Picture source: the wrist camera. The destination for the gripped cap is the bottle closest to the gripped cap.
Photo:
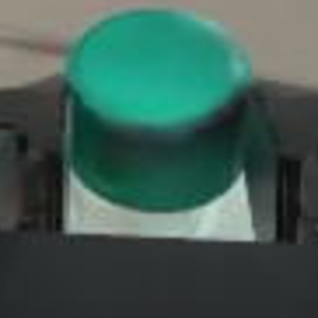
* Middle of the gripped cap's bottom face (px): (154,143)
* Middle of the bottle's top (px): (132,146)
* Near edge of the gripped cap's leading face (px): (154,215)
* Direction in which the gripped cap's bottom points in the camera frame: [0.01, 0.81, 0.58]
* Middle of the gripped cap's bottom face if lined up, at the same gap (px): (132,129)
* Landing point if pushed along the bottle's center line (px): (154,160)
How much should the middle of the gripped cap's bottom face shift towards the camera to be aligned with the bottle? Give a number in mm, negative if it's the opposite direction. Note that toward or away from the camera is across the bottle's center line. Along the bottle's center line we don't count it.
-2.4
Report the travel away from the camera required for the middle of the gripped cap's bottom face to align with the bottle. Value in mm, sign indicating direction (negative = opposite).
2.4
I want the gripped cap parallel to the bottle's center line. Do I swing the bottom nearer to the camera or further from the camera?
Further
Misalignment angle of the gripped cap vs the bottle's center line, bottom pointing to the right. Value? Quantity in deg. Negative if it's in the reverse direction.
-1
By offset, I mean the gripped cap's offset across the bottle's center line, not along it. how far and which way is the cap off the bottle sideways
3.7 mm right
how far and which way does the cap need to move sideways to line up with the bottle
3.7 mm left
